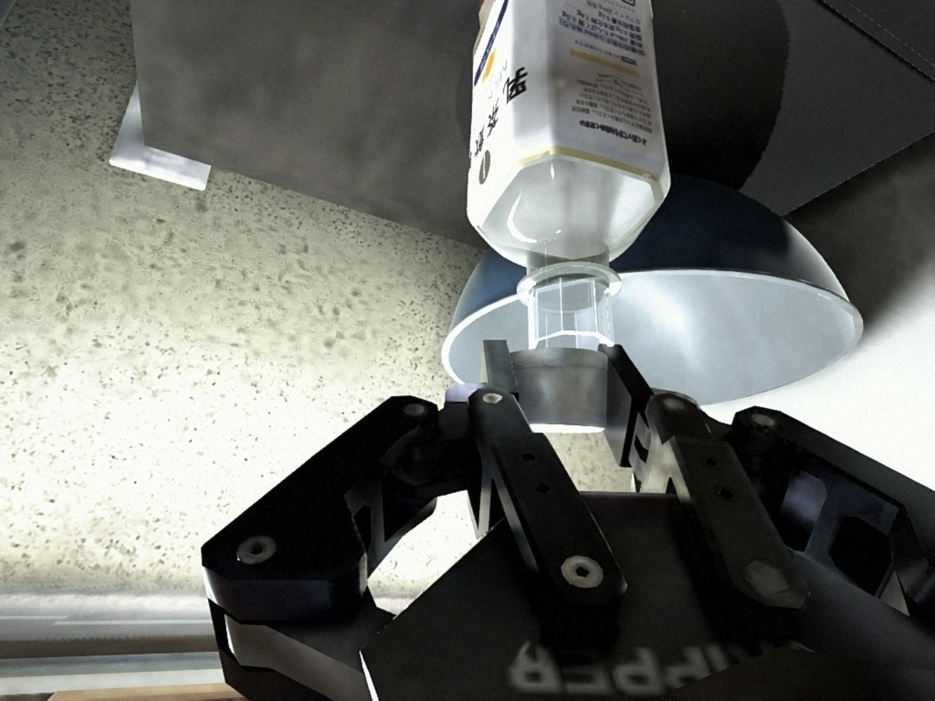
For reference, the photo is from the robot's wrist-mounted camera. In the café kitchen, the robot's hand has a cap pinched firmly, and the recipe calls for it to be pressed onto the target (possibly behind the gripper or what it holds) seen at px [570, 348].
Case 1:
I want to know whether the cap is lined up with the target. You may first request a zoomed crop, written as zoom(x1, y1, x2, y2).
zoom(460, 300, 670, 510)
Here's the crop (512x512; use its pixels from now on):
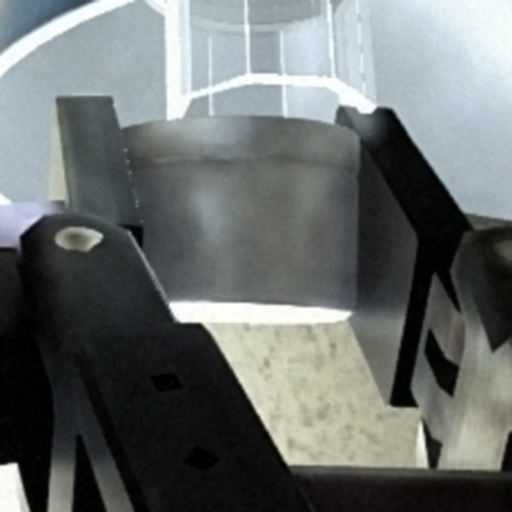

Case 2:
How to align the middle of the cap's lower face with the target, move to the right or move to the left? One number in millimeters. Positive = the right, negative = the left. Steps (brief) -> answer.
Leading end at (229, 139), target at (268, 117)
Gap along the axis ≈ 4.0 mm
Pushed straight on, it lands at (229, 110)
Its miss has a component of 39.1 px to the left
Scale that way ≈ 8.01 px/mm
Offset = 39.1 / 8.01 = 4.9 mm
Answer: 4.9

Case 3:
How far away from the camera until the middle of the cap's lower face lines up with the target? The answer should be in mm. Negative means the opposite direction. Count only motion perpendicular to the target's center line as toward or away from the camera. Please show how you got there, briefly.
Leading end at (229, 139), target at (268, 117)
Gap along the axis ≈ 4.0 mm
Pushed straight on, it lands at (229, 110)
Its miss has a component of 8.5 px nearer to the camera
Scale that way ≈ 2.95 px/mm
Offset = 8.5 / 2.95 = 2.9 mm
Answer: 2.9

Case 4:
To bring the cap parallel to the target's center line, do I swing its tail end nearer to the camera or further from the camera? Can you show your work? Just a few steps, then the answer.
If it were straight, the cap would be seen about 69° from end-on
It's seen about 79° from end-on
Its tail end leans 79 - 69 = 10° further from the camera, so its leading end points nearer to the camera
Answer: nearer
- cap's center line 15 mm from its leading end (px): (230, 260)
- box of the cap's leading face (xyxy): [103, 113, 360, 161]
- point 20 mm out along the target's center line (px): (274, 269)
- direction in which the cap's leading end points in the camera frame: [0.03, -0.98, 0.20]
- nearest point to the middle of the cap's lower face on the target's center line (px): (269, 146)
